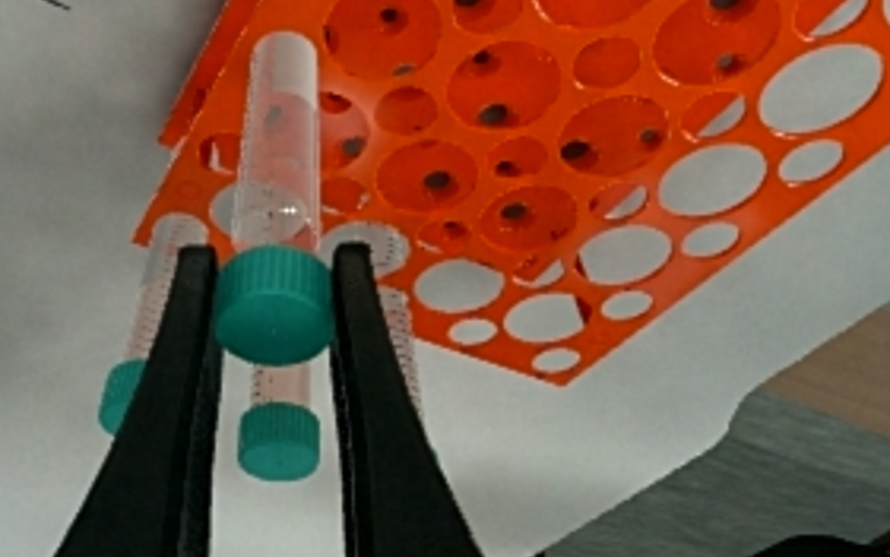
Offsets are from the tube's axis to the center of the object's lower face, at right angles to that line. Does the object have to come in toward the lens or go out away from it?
in
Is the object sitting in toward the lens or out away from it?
out
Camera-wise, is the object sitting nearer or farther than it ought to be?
farther
